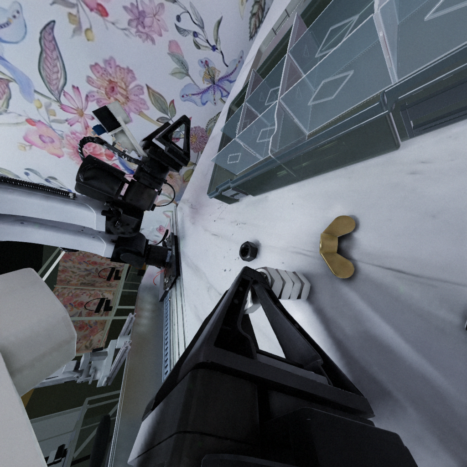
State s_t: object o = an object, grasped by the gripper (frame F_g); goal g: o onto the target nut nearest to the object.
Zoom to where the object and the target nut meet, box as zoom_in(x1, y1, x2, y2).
zoom_in(200, 230, 310, 340)
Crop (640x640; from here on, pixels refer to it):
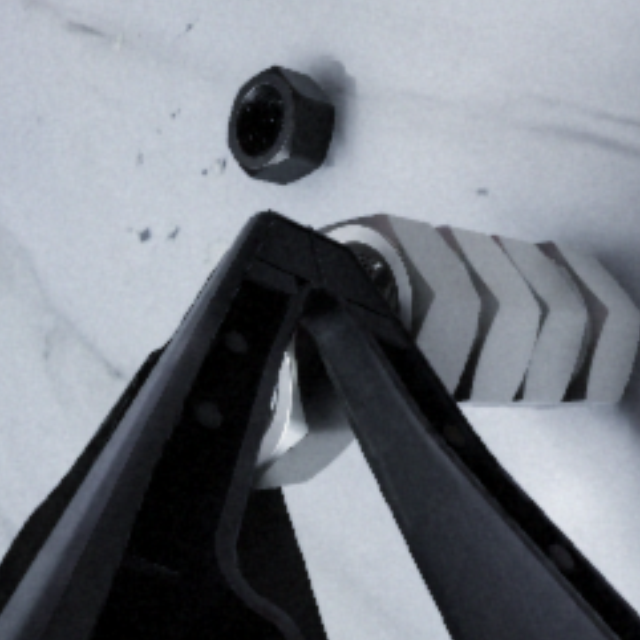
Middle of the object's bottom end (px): (302, 371)
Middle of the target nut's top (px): (346, 305)
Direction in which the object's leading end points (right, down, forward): [0.80, 0.18, 0.57]
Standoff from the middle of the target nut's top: 1.9 mm
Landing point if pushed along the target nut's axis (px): (312, 372)
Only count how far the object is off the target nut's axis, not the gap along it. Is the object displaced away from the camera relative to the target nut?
Yes
